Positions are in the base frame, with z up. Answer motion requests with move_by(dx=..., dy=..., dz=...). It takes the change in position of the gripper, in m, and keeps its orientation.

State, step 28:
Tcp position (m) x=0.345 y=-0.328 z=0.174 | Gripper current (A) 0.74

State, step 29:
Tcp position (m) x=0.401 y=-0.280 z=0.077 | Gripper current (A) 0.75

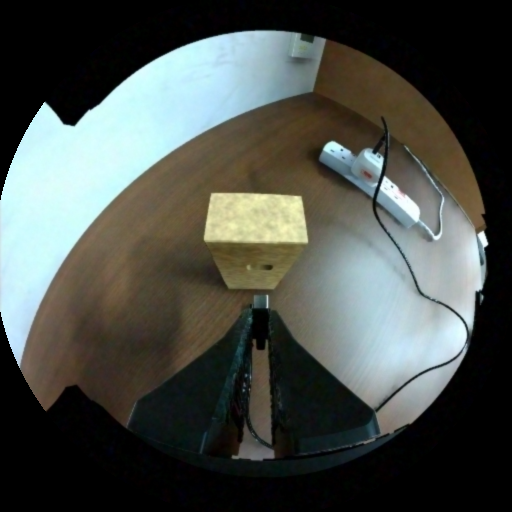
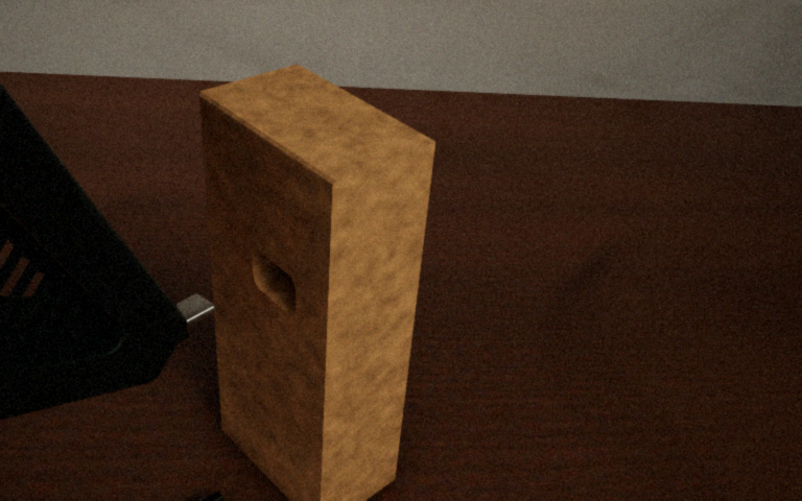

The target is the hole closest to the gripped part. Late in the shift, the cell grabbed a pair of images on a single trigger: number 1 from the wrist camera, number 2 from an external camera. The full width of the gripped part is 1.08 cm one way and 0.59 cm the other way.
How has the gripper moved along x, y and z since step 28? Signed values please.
x=0.056 y=0.048 z=-0.097

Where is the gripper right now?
x=0.401 y=-0.280 z=0.077

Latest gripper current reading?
0.75 A
